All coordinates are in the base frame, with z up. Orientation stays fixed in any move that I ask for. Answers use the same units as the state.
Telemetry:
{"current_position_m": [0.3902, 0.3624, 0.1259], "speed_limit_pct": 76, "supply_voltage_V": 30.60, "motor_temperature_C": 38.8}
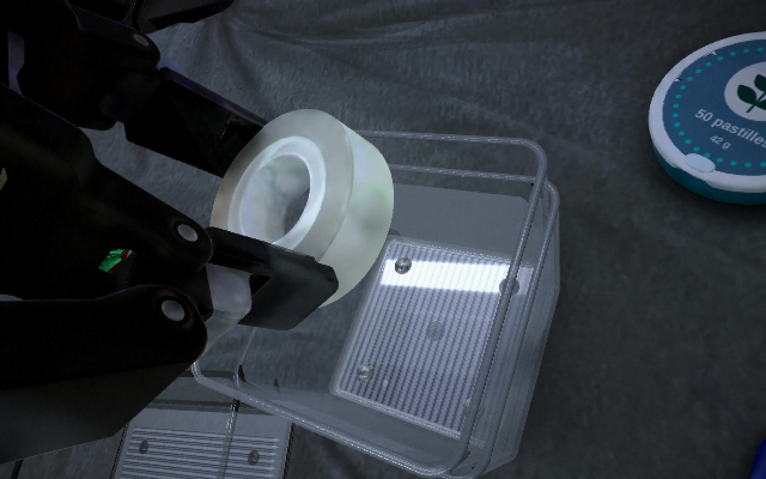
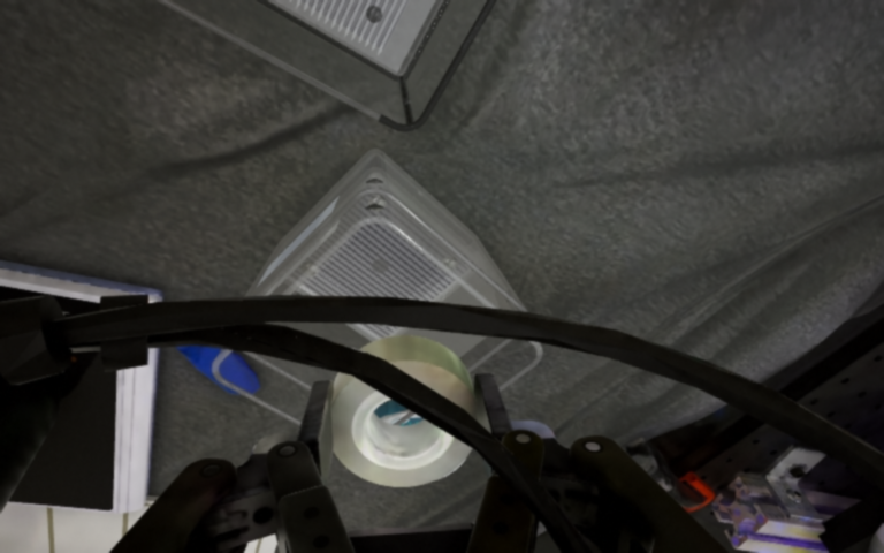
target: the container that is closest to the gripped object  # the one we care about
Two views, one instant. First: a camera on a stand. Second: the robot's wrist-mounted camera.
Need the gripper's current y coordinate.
0.3624
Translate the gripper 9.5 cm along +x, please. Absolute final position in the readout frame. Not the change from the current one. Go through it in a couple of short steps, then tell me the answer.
Now at [0.3902, 0.3624, 0.1259]
Move by [0.0950, 0.0000, 0.0000]
x: 0.3902 + 0.0950 = 0.4852
y: 0.3624 + 0.0000 = 0.3624
z: 0.1259 + 0.0000 = 0.1259
Answer: [0.4852, 0.3624, 0.1259]
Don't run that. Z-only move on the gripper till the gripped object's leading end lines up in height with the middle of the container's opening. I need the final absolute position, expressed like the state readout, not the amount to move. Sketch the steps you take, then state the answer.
Now at [0.3902, 0.3624, 0.1259]
Move by [0.0000, 0.0000, -0.0185]
x: 0.3902 + 0.0000 = 0.3902
y: 0.3624 + 0.0000 = 0.3624
z: 0.1259 - 0.0185 = 0.1074
Answer: [0.3902, 0.3624, 0.1074]
